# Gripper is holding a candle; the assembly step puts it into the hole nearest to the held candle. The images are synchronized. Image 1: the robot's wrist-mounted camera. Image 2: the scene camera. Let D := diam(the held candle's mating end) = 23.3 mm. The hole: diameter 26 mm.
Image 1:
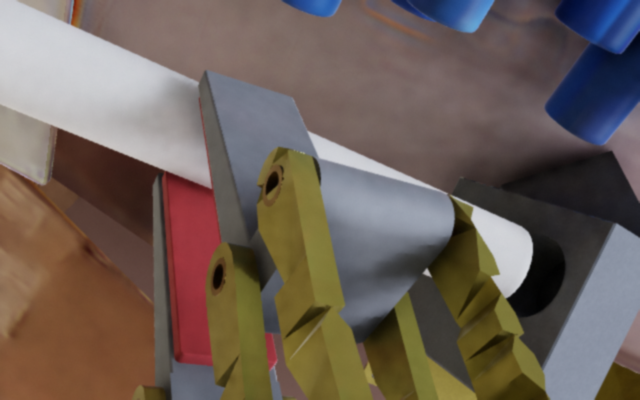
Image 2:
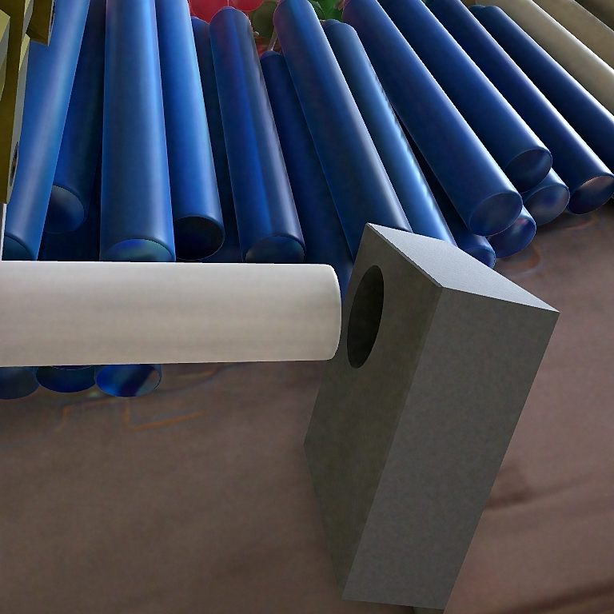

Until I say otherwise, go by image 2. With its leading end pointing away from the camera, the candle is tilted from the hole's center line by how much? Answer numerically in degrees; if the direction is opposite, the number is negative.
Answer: 0

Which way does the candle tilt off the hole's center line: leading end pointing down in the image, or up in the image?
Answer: Up

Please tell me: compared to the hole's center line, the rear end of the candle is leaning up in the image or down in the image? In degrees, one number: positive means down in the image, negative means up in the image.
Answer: 11

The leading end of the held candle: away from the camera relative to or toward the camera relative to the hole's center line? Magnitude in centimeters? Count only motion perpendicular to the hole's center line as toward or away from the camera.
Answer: Away, 0.03 cm
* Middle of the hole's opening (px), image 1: [527, 275]
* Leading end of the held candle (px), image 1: [507, 264]
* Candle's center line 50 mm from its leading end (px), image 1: [358, 200]
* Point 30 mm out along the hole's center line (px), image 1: [456, 238]
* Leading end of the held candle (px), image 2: [330, 312]
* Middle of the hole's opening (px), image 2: [364, 316]
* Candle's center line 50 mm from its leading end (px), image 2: [118, 312]
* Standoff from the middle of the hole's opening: 0.85 cm
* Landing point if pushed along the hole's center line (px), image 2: [363, 318]
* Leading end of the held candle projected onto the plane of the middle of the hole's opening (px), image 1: [526, 274]
